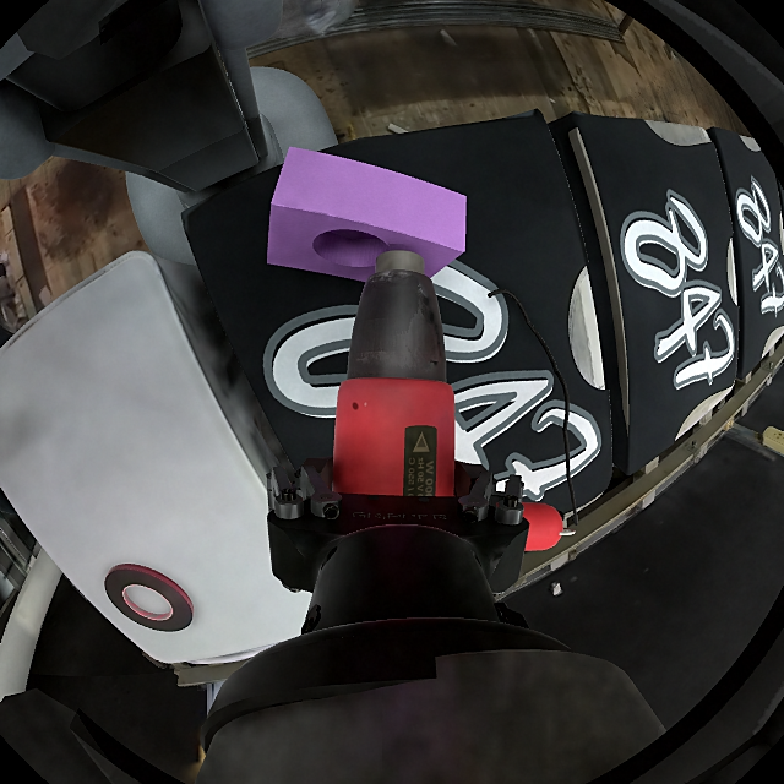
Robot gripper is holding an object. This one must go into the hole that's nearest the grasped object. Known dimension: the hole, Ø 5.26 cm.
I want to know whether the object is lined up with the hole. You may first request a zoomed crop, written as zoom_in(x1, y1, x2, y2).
zoom_in(200, 190, 580, 570)
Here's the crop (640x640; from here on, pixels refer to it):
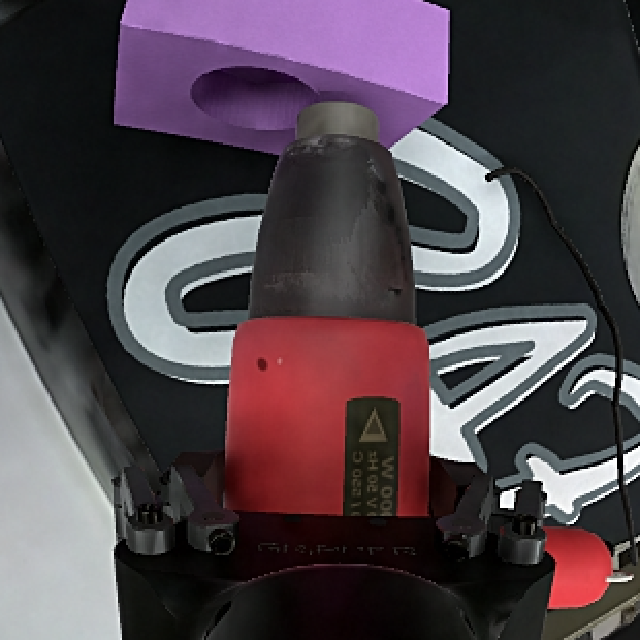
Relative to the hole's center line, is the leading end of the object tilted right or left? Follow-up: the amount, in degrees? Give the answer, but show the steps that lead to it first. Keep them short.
Leading end at (337, 118)
50 mm back along its center line: (334, 241)
If it were straight, that would be at (325, 239)
The difference has a component of 9.5 px right
At about 2.71 px/mm, that's 9.5 / 2.71 = 3.5 mm
Its rear end leans asin(3.5 / 50) = 4° that way, so its leading end points left
So: left, 4 deg
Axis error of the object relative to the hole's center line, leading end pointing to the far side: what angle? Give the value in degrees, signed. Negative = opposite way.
-2
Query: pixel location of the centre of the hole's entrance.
(255, 101)
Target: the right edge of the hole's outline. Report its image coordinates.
(321, 108)
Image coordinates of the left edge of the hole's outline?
(190, 95)
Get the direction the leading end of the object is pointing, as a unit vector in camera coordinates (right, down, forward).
[0.03, -1.00, 0.06]
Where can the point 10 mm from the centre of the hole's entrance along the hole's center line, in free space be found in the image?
(252, 122)
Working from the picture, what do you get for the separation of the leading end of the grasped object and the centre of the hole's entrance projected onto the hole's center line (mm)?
5.5 mm
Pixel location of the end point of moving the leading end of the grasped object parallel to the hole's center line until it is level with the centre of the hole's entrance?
(339, 106)
